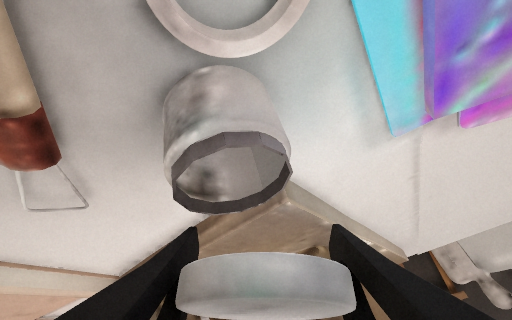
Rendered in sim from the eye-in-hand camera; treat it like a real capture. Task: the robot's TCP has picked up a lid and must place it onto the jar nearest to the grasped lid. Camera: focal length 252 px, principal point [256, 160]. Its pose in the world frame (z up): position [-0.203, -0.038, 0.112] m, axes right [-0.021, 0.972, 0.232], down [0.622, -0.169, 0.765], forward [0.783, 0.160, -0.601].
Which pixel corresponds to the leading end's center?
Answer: [264, 278]
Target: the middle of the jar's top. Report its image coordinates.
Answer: [234, 185]
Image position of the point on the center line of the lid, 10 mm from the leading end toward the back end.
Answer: [264, 309]
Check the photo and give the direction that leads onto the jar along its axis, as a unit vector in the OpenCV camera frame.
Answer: [-0.23, -0.76, 0.60]
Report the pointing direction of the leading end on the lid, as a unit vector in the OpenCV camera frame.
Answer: [0.01, -0.79, 0.61]
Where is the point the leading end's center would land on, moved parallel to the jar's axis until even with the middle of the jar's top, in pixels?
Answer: [243, 189]
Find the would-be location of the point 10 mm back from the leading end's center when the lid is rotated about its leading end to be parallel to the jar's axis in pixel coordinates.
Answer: [272, 308]
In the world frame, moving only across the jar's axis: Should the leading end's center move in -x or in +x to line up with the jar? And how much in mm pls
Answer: 4.7 mm -x
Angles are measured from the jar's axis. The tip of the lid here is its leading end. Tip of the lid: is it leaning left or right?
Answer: Right.
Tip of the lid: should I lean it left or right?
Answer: Left.
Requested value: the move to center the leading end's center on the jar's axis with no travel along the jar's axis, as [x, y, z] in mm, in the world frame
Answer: [-4.7, -3.8, 0.0]
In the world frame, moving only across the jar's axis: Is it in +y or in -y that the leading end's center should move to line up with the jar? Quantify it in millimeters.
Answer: 3.8 mm -y
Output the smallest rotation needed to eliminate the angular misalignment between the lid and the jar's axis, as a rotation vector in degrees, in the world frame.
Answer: [-14, -1, 0]
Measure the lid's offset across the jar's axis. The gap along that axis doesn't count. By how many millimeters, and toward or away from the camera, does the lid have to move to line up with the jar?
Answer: 5.0 mm toward the camera.
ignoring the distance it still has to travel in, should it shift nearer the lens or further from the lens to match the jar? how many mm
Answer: nearer the lens, 5.0 mm
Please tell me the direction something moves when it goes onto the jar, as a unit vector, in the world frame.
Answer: [0.00, 0.00, -1.00]
